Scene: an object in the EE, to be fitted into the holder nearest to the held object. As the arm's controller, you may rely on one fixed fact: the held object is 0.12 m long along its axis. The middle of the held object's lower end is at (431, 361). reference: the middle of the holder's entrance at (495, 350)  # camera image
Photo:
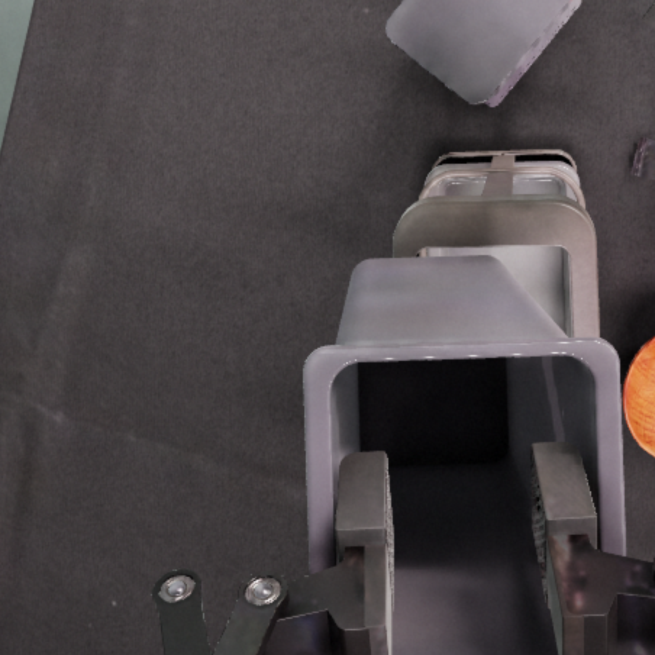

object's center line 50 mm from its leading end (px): (442, 414)
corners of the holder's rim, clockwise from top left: (413, 247), (570, 244), (578, 455), (422, 454)
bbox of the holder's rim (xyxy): [413, 244, 578, 455]
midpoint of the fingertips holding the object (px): (461, 498)
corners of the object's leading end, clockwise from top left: (350, 258), (505, 253), (512, 464), (357, 469)
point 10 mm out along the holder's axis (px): (494, 360)
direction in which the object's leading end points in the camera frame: [0.00, 0.01, 1.00]
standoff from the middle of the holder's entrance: 20.1 mm
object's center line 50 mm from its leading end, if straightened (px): (411, 424)
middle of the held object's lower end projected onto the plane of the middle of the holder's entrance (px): (437, 341)
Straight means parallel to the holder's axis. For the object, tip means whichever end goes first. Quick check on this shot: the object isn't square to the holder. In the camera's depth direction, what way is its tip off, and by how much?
Away from the camera, 5°
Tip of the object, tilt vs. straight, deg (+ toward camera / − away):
-5°
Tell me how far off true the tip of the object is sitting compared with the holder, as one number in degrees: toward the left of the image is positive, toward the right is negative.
7°
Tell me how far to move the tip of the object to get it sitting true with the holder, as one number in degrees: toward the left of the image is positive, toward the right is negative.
-7°
